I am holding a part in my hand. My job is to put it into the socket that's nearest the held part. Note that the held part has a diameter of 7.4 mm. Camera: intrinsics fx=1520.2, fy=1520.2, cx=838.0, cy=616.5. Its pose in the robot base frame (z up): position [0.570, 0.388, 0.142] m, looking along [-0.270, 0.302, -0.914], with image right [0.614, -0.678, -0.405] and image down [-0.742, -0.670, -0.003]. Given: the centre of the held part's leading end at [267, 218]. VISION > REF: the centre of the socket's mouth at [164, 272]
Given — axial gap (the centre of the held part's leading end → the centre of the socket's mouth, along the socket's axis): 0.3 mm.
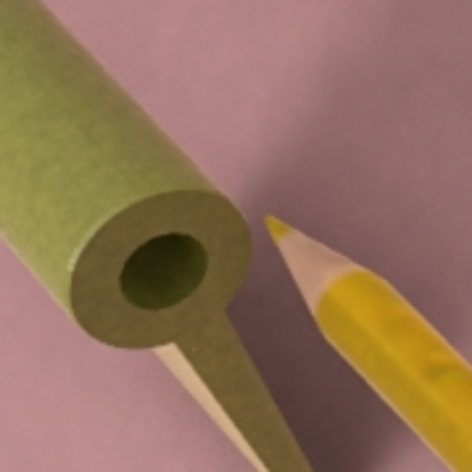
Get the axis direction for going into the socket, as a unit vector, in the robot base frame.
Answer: [0.00, 1.00, 0.00]
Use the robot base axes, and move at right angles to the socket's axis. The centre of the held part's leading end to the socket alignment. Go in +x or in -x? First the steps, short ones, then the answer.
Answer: Move right ≈ -10.1 mm, along [0.91, 0.00, -0.41]
Move away from the camera ≈ -2.6 mm, along [-0.41, 0.00, -0.91]
x: -10.1 × 0.91 + -2.6 × -0.41 = -8.1 mm
So: -x
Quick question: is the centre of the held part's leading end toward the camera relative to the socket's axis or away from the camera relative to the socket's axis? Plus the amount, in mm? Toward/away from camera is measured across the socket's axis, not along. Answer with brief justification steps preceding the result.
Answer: Leading end at [267, 218], socket at [164, 272]
Gap along the axis ≈ 0.3 mm
Pushed straight in, it lands at [265, 216]
Its miss has a component of 21.2 px away from the camera
Scale that way ≈ 8.1 px/mm
Offset = 21.2 / 8.1 = 2.6 mm
So: away, 2.6 mm
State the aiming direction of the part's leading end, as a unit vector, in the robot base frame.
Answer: [-0.01, 1.00, -0.01]
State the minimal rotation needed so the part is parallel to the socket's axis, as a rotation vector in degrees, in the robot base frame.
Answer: [0, 0, -1]
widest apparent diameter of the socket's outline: 95 px
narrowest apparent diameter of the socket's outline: 69 px
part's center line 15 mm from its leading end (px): [362, 316]
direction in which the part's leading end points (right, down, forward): [-0.68, -0.66, 0.31]
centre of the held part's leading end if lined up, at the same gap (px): [166, 274]
